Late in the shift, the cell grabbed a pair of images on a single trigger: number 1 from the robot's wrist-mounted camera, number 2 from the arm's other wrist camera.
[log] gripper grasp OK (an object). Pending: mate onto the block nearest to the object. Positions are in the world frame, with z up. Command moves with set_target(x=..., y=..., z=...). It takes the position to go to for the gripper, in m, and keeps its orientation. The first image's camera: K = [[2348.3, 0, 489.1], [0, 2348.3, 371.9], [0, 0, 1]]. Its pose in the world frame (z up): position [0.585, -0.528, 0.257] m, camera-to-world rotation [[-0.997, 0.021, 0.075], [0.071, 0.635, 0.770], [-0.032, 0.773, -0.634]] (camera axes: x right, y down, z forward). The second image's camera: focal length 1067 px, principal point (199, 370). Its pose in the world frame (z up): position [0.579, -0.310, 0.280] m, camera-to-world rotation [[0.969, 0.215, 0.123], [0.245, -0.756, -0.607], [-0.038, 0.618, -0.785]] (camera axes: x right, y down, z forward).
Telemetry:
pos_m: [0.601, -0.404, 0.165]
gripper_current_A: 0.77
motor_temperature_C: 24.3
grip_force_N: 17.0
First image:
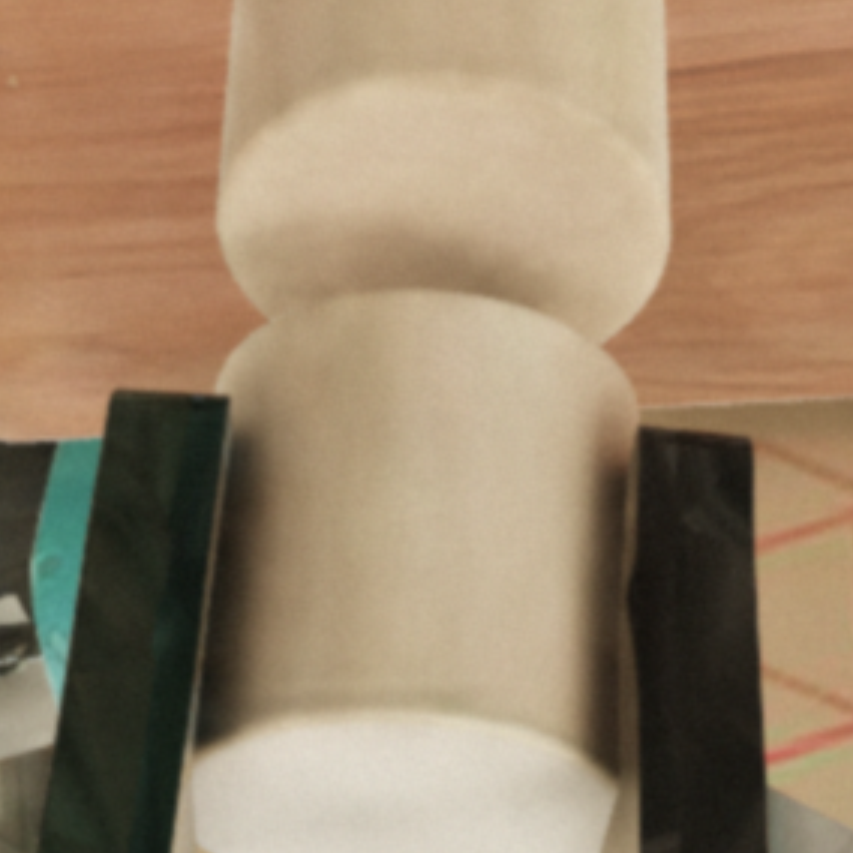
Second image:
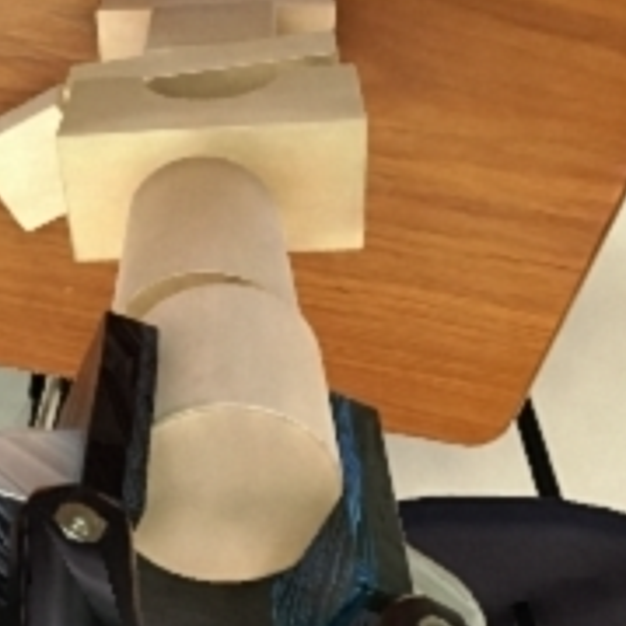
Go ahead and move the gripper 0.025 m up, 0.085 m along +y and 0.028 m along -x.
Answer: set_target(x=0.573, y=-0.319, z=0.190)

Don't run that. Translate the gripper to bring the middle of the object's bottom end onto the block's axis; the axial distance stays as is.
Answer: set_target(x=0.600, y=-0.410, z=0.165)
